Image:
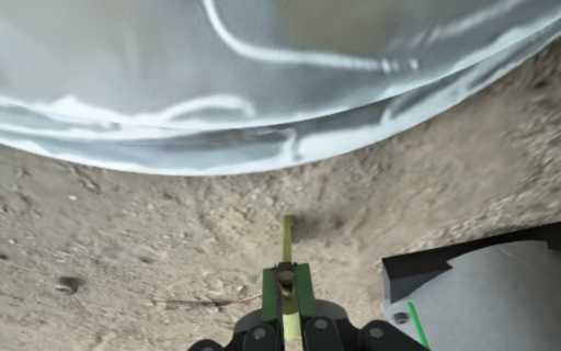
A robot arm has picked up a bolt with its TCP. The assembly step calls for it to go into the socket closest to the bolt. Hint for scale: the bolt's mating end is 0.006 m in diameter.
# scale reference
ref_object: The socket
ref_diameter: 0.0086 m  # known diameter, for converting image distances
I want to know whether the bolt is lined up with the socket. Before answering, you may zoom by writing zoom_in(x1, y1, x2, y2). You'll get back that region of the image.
zoom_in(230, 220, 340, 330)
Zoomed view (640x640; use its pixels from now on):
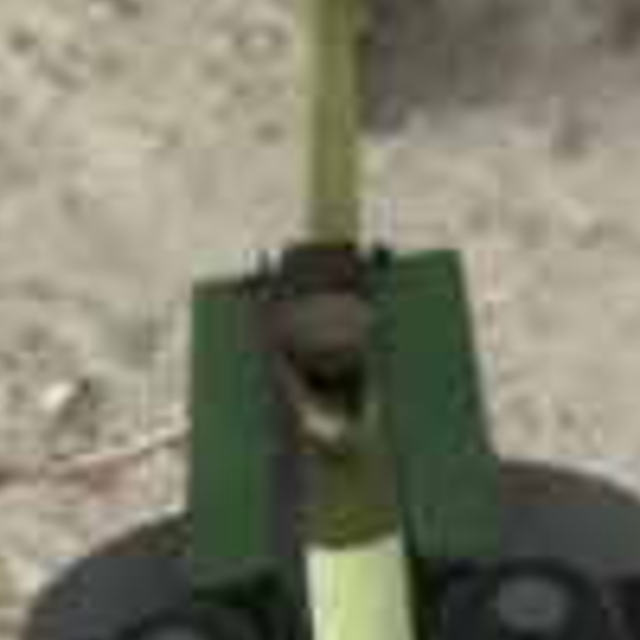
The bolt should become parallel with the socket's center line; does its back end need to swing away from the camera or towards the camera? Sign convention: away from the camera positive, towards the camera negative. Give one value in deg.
+5
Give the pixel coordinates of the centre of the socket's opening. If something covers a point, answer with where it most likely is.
[333, 422]
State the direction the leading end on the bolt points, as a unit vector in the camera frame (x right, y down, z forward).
[0.05, 0.67, 0.74]
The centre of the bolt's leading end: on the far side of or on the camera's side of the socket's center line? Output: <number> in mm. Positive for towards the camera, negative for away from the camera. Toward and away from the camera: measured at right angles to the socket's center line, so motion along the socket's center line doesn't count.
-0.4
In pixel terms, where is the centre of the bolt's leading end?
[332, 407]
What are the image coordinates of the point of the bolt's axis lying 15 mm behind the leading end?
[328, 342]
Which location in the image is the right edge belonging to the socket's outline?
[377, 420]
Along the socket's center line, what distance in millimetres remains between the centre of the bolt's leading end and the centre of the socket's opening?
2.2 mm
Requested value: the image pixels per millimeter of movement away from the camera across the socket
10.1
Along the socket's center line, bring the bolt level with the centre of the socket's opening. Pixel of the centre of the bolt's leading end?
[333, 418]
